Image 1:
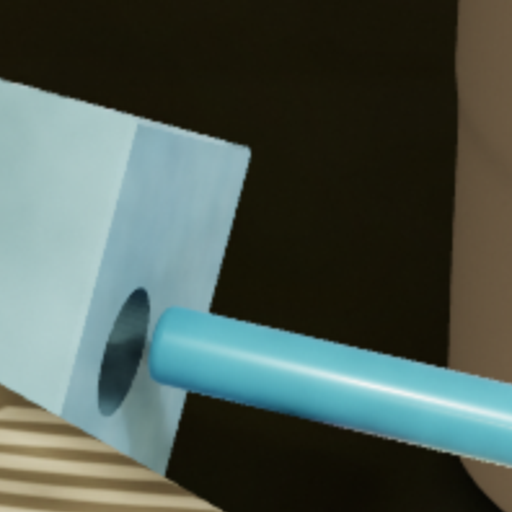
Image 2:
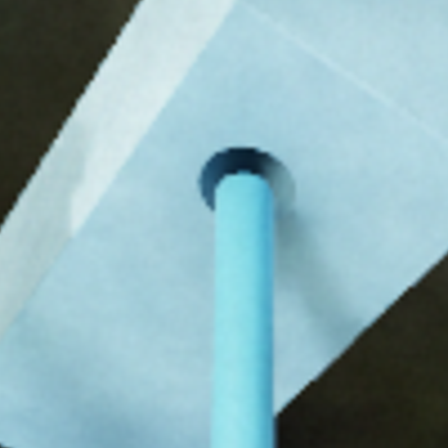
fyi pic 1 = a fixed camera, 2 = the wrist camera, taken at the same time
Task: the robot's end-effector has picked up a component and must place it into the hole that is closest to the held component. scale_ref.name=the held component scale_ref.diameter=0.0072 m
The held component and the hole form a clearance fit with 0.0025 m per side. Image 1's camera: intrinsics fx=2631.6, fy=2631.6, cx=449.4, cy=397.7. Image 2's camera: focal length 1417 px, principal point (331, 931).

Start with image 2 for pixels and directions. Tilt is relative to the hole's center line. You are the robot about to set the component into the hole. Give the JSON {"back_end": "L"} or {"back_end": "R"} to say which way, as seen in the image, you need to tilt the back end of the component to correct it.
{"back_end": "L"}

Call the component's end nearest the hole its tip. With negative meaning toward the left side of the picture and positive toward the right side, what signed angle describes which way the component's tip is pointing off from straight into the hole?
-5°

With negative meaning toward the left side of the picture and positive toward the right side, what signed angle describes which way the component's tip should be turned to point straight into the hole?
+5°

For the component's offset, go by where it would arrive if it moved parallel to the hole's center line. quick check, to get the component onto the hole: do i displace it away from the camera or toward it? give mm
away from the camera, 2.1 mm
